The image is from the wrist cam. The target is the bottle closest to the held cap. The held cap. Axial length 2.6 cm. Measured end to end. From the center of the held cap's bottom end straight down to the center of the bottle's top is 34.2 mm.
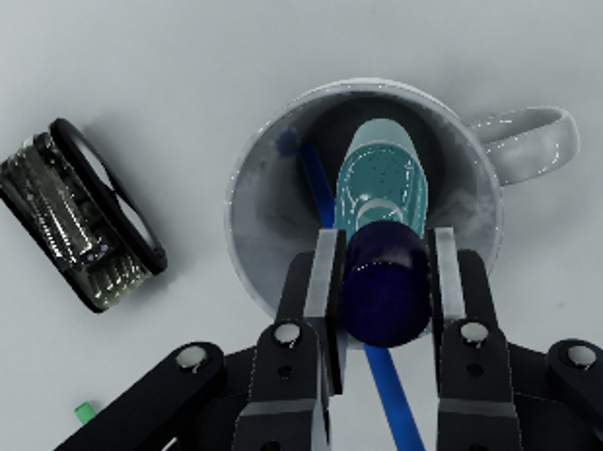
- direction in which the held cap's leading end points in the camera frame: [0.09, -0.27, 0.96]
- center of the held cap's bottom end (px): [385, 257]
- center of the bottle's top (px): [381, 221]
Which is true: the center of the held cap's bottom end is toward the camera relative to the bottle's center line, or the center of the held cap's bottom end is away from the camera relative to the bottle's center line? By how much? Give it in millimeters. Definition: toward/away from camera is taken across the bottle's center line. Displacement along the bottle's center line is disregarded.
0 mm
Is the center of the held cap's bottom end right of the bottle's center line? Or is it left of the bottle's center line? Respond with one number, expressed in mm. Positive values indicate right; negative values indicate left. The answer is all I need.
2
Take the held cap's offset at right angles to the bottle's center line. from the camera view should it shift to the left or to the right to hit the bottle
to the left
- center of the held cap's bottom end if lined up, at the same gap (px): [379, 255]
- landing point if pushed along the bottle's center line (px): [386, 223]
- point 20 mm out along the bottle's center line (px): [380, 239]
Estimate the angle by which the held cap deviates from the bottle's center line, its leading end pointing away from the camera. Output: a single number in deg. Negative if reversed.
-7
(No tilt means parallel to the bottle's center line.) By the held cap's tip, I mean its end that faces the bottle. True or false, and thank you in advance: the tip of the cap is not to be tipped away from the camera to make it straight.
False
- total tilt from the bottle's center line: 7°
